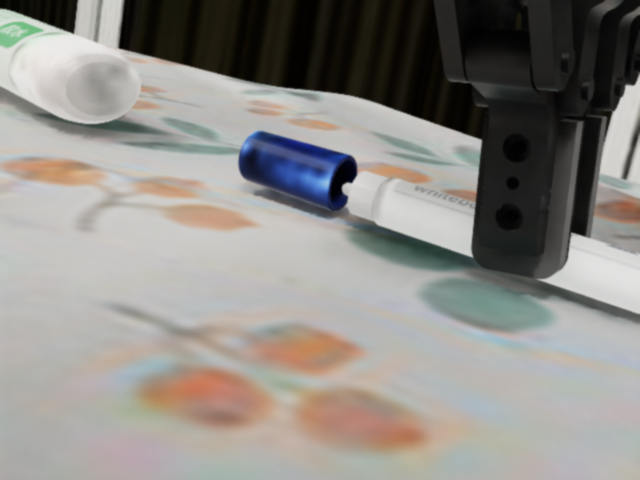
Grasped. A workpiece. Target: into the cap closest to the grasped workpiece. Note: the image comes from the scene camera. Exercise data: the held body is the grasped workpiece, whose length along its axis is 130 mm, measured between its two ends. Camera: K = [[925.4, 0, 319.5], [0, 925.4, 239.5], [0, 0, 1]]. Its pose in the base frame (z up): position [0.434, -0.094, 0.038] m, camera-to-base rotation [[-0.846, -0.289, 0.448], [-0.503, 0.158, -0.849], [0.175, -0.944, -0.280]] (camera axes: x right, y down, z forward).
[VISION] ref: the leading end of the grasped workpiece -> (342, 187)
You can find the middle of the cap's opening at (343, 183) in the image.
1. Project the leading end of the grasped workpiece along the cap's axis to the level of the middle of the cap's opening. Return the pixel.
(340, 186)
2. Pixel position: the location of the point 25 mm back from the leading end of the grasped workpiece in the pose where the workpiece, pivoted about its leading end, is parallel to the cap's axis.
(423, 212)
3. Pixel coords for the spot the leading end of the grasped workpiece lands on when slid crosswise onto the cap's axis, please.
(345, 184)
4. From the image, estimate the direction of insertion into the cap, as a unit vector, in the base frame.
[1.00, 0.00, 0.01]
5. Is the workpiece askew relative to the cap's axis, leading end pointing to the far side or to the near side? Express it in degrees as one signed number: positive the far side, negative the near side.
0
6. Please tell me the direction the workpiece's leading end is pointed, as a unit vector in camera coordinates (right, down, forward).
[-0.84, -0.30, 0.45]
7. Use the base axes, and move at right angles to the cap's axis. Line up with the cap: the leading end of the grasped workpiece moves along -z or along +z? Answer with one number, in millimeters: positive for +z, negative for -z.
+0.5
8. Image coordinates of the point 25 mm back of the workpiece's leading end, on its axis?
(423, 213)
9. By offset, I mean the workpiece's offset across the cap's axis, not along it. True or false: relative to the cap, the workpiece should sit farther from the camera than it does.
True
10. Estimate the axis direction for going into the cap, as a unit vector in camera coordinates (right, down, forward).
[-0.84, -0.30, 0.45]
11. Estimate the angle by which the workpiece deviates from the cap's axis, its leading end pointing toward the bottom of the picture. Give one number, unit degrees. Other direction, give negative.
0
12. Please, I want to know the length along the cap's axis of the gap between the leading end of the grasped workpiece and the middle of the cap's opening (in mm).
0.9 mm
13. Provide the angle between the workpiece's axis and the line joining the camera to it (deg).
64 degrees
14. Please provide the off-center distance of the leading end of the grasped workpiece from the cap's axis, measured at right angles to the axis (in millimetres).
1.7 mm
